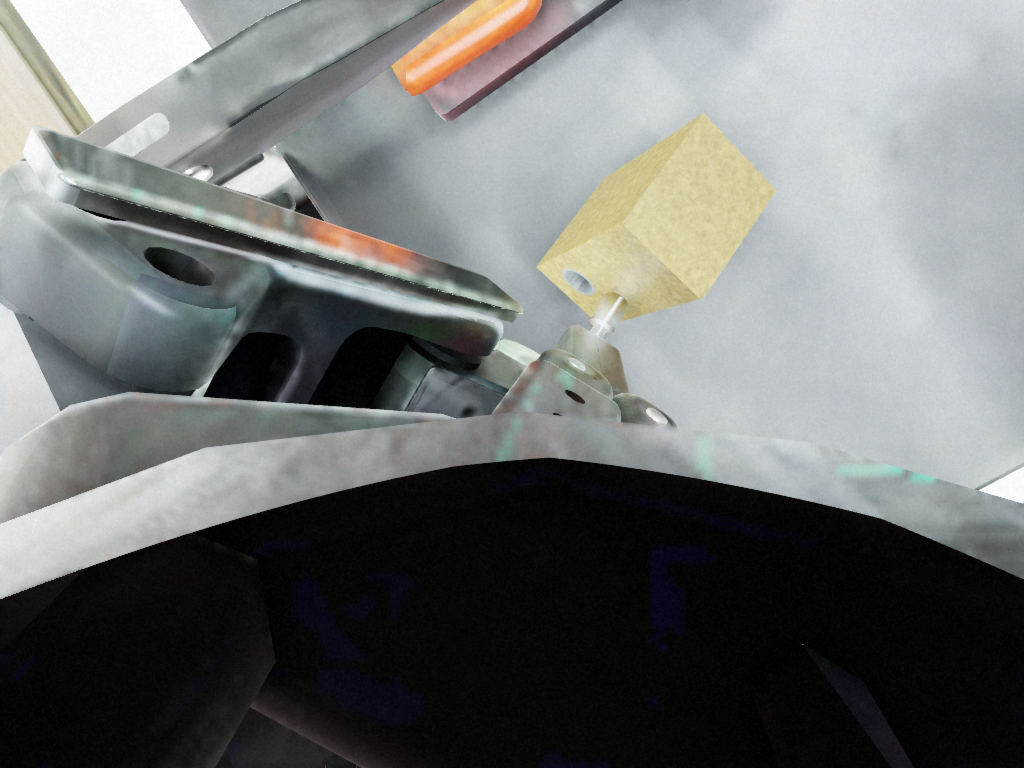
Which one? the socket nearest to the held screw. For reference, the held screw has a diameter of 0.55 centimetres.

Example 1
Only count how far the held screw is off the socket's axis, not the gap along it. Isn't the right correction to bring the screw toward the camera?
No

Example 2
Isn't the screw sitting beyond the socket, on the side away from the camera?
No

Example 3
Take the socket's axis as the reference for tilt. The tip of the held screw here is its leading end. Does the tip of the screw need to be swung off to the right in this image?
Yes.

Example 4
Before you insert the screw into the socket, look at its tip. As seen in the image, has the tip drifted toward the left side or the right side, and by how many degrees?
The left side, 3.9 degrees

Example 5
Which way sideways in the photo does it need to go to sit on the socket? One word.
left

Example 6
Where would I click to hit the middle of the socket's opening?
(578, 281)

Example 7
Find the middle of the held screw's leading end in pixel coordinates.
(617, 299)

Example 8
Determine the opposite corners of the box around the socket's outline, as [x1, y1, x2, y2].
[564, 270, 591, 293]

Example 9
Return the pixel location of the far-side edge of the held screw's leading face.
(614, 303)

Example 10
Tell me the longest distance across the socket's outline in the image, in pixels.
32 px

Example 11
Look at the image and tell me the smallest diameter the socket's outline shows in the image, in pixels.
14 px

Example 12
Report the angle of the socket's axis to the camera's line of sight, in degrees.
64.8°

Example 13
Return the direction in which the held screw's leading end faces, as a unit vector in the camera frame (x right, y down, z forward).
[0.52, -0.81, 0.27]

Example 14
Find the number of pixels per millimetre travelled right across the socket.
4.5

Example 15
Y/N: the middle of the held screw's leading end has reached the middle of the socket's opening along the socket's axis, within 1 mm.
yes

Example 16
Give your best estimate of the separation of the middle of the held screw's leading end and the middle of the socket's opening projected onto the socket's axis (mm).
1 mm

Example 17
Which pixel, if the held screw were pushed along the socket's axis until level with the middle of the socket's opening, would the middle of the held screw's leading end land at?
(619, 296)

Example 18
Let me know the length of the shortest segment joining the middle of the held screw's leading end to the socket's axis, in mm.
11 mm
